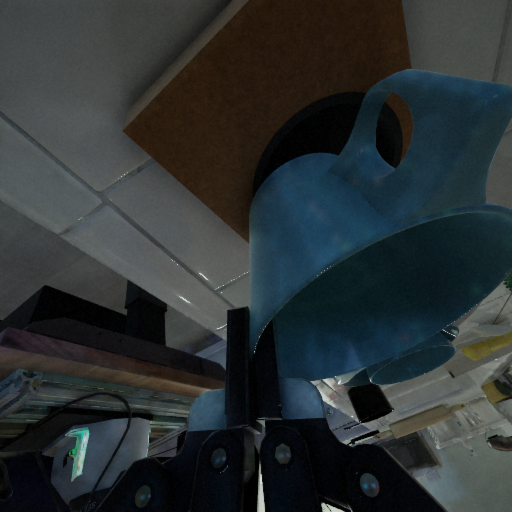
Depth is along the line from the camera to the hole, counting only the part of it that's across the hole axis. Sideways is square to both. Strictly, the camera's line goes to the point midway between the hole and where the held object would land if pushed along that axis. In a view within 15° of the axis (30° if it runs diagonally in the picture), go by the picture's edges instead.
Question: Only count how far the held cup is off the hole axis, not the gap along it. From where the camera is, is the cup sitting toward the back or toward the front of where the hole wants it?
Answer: back

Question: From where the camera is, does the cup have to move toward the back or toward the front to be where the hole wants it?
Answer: front

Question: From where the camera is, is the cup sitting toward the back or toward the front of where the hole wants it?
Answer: back

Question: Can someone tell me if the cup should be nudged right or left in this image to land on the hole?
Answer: It should be nudged right.
